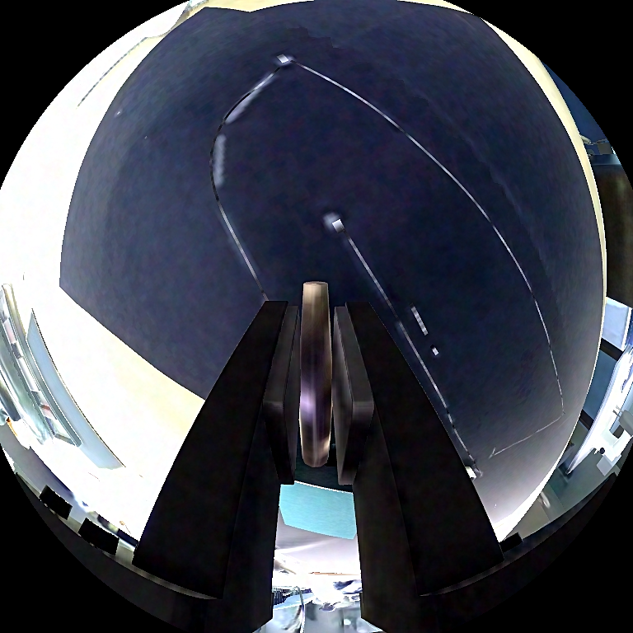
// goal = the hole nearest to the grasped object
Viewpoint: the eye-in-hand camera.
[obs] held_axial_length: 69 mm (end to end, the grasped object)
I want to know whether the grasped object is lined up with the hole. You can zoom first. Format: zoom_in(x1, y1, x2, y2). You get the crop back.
zoom_in(270, 370, 400, 500)
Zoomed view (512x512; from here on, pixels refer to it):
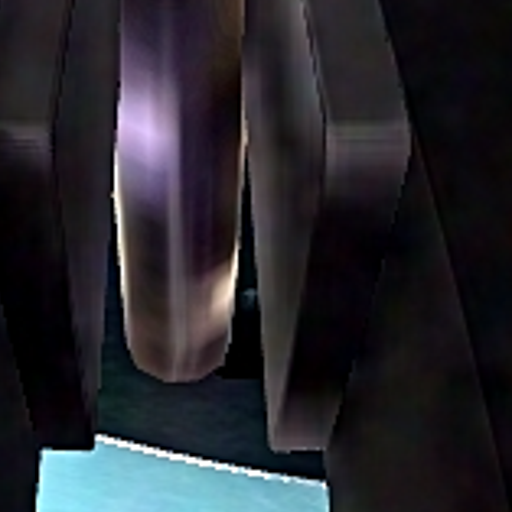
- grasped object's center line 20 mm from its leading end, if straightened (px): [179, 217]

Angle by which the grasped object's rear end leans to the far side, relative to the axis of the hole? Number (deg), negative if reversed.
2
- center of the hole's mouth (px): [242, 331]
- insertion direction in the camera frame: [0.00, 0.94, 0.34]
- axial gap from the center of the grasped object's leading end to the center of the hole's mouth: 1.3 mm
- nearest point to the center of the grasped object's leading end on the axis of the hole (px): [243, 324]
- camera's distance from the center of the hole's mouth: 10.4 cm
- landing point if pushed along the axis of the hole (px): [178, 349]

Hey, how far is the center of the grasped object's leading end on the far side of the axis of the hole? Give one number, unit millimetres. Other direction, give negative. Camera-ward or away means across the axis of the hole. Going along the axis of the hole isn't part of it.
-2.9

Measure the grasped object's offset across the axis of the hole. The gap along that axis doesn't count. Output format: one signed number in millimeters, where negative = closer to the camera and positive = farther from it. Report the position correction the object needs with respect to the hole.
2.9
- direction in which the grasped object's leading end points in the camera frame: [0.00, 0.95, 0.31]
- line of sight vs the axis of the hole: 36°
